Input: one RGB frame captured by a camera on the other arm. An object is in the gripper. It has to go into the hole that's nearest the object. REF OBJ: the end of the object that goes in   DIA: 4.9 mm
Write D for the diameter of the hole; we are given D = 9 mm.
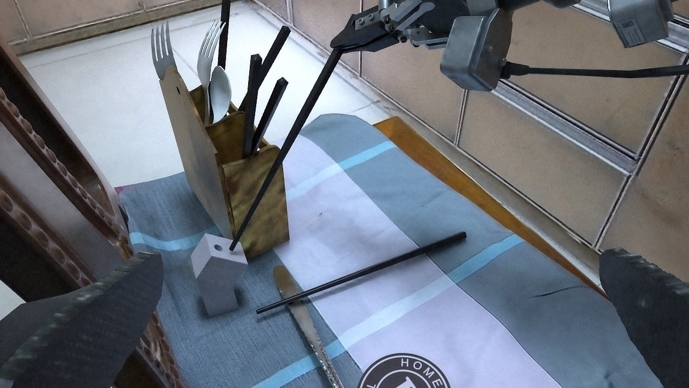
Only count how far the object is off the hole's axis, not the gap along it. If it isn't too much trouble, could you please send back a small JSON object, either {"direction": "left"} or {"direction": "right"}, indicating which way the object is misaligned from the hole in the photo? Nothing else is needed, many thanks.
{"direction": "right"}

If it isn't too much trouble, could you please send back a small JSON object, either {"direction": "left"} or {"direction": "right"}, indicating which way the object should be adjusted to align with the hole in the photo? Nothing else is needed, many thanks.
{"direction": "left"}

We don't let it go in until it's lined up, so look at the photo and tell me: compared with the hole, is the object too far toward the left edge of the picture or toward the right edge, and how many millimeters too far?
Toward the right edge, 10.7 mm

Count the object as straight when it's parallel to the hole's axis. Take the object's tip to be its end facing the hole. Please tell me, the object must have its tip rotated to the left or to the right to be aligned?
To the left.

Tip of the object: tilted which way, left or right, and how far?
5.4° to the right

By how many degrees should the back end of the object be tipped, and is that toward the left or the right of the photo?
5.4°, toward the right.

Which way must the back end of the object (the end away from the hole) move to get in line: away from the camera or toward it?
Toward it

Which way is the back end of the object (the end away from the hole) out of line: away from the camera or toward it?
Away from the camera
